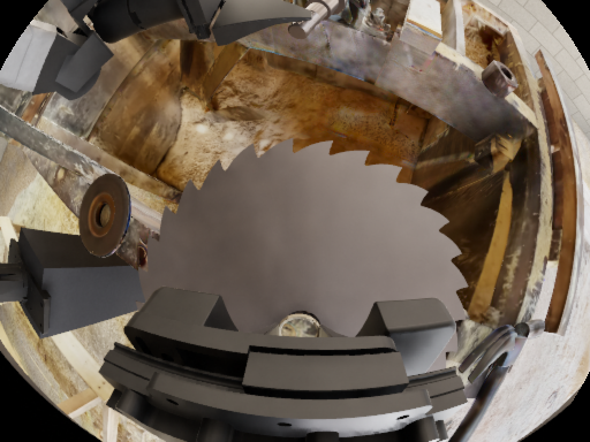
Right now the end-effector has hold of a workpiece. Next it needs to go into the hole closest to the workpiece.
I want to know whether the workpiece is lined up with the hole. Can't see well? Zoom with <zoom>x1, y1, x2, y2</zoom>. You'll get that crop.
<zoom>240, 250, 360, 370</zoom>
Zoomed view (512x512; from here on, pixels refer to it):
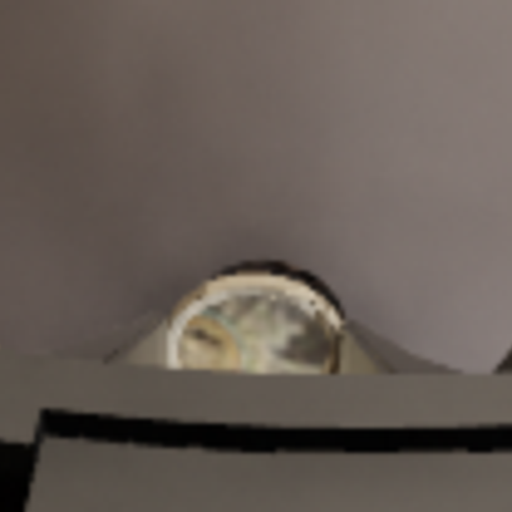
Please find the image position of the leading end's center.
(254, 345)
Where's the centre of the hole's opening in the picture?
(263, 339)
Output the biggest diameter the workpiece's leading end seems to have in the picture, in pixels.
181 px
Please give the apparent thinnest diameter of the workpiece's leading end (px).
135 px
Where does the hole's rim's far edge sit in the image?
(262, 414)
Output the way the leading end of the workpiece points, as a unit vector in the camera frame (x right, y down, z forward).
[0.05, -0.20, 0.98]
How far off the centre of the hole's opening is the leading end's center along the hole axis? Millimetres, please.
Unclear at this size: roughly 8 to 27 mm. A closer look would settle it.
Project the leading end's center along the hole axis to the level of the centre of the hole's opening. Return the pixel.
(254, 322)
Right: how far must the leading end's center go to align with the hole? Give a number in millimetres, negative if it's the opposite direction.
1.6
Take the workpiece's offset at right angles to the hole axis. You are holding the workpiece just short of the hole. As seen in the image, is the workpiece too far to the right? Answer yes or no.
No
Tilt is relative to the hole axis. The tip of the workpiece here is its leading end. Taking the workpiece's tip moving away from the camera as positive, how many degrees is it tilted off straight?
-19°
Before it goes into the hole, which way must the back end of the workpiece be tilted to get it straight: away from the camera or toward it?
The back end must be tilted 19° toward the camera.
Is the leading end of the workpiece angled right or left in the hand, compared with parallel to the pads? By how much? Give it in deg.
Hard to tell from this view: probably between 29 degrees left and 27 degrees right. I'd look again from closer, or from another side.
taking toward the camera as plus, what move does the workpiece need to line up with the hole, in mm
-3.3 mm
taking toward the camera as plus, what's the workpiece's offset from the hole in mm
+3.3 mm
